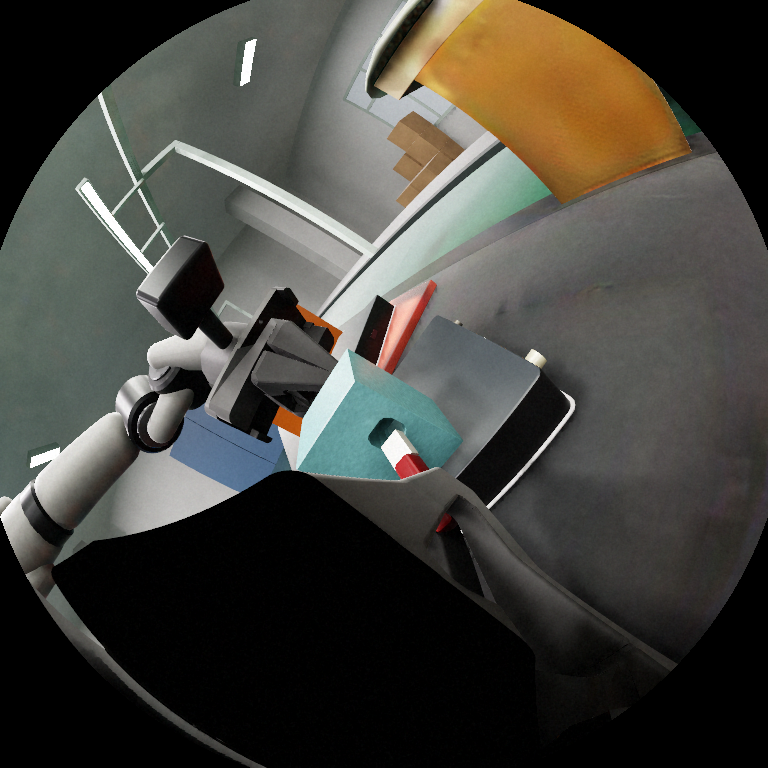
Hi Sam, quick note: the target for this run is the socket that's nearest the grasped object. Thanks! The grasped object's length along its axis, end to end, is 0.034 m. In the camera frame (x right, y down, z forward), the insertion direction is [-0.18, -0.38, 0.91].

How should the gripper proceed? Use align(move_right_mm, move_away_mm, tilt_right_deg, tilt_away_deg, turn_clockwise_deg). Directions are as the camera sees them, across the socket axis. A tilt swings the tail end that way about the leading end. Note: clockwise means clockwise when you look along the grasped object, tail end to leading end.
align(-0.7, 0.6, -11, -16, 0)
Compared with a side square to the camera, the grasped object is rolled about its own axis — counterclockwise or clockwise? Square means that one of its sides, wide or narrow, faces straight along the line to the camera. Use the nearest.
Counterclockwise
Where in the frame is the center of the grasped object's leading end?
(391, 439)
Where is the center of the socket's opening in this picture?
(387, 434)
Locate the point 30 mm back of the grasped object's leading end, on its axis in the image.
(443, 514)
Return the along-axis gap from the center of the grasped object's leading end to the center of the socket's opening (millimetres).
4.2 mm
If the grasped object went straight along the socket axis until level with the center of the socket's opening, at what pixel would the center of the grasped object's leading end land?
(388, 432)
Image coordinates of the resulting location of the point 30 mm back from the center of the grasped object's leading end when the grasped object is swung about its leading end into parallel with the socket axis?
(417, 509)
